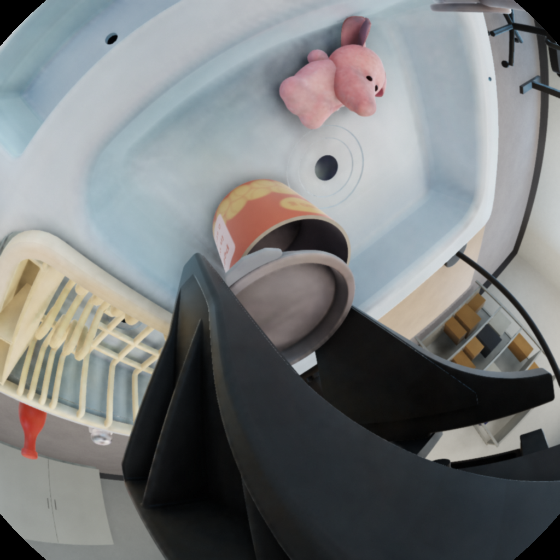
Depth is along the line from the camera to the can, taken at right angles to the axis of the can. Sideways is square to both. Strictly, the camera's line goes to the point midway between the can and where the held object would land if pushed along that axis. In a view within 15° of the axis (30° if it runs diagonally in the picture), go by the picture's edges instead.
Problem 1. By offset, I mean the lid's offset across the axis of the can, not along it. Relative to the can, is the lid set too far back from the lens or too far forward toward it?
Too far forward toward the lens, 8 mm.
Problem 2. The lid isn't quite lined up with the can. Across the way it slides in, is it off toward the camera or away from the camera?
toward
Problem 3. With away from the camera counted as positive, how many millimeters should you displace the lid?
8 mm
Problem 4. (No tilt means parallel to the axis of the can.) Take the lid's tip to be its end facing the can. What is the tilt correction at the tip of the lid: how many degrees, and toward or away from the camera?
2° away from the camera
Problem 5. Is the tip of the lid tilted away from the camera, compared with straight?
No
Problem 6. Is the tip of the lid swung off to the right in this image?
No.
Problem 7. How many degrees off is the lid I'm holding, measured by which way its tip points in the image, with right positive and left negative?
-3°
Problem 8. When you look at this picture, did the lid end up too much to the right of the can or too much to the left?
left
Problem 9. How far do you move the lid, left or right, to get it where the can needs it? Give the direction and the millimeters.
16 mm right
